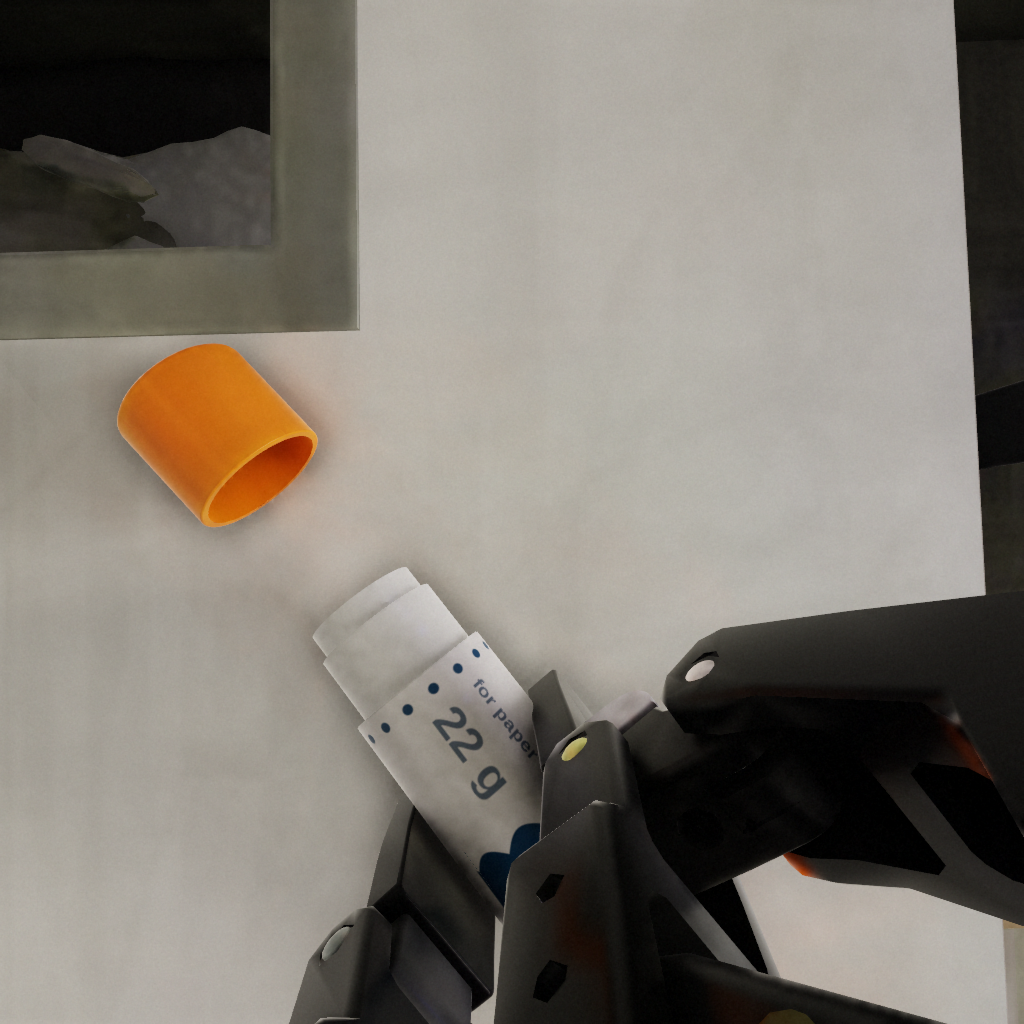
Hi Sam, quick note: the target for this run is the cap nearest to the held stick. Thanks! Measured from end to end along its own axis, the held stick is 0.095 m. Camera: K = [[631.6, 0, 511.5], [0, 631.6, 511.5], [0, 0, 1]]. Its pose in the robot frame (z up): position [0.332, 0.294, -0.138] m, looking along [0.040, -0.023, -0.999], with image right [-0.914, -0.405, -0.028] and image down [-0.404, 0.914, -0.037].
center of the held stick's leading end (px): (361, 602)
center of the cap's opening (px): (263, 480)
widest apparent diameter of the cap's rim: 129 px
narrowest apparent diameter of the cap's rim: 43 px
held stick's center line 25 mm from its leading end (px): (442, 709)
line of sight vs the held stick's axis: 81°
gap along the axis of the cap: 31.6 mm
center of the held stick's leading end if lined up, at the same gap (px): (371, 596)
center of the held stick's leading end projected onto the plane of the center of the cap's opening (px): (249, 482)
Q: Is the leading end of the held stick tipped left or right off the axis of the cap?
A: right
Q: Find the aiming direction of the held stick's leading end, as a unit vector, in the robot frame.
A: [0.89, -0.45, -0.08]
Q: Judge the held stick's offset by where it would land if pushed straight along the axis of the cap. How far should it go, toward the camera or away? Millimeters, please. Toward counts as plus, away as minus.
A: -3.9 mm
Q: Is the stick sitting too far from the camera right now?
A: No
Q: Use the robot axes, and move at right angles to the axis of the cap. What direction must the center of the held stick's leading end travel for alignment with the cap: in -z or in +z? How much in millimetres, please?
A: -z, 4.3 mm
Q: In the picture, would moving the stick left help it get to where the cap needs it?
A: No
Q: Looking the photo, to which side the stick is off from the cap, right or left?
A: Left
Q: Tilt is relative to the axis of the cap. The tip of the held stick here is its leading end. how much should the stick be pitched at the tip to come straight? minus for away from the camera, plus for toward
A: +4°
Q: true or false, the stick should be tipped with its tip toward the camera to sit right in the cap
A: true
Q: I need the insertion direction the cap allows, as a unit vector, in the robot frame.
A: [0.92, -0.38, 0.00]
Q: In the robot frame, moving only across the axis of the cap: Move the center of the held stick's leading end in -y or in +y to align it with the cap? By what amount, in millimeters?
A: -y, 1.1 mm
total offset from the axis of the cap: 4.5 mm
